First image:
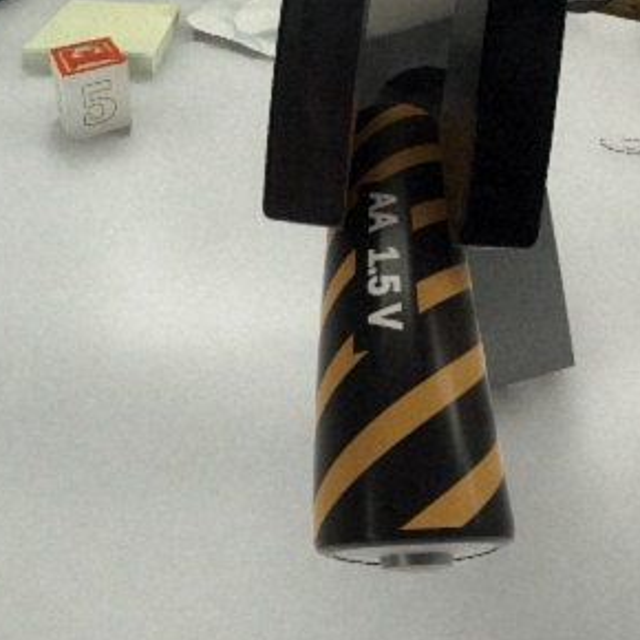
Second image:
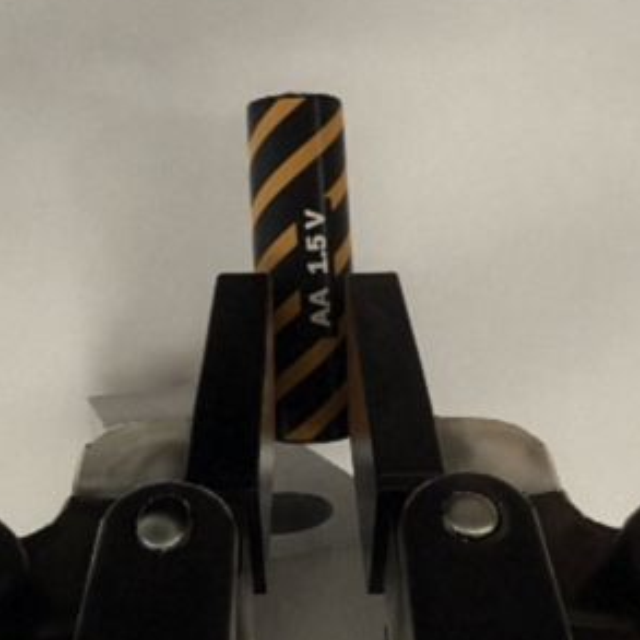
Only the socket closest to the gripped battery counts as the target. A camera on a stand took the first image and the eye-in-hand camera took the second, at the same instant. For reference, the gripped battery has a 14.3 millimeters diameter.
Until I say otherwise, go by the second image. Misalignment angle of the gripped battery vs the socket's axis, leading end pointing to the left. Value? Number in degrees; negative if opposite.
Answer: 1
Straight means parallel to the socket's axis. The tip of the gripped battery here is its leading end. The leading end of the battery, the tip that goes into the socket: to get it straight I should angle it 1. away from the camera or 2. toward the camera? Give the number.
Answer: 1
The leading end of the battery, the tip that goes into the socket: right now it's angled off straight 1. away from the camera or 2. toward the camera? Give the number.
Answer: 2
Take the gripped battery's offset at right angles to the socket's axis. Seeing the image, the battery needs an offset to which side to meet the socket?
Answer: The left
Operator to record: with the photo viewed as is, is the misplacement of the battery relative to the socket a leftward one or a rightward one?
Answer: Rightward
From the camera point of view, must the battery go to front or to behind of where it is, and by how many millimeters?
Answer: To behind, 2.5 mm
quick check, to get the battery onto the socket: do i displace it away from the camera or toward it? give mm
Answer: away from the camera, 2.5 mm
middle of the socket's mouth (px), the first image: (424, 113)
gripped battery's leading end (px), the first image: (392, 145)
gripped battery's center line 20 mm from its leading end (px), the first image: (395, 265)
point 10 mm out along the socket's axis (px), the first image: (430, 149)
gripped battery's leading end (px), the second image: (312, 433)
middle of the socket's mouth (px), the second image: (279, 512)
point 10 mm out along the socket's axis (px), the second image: (274, 452)
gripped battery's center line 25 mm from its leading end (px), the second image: (302, 264)
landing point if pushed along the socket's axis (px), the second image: (318, 515)
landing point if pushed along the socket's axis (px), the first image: (389, 96)
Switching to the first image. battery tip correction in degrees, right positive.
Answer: -2
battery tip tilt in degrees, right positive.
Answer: 2
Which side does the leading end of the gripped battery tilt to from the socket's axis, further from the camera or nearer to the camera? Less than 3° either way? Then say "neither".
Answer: nearer
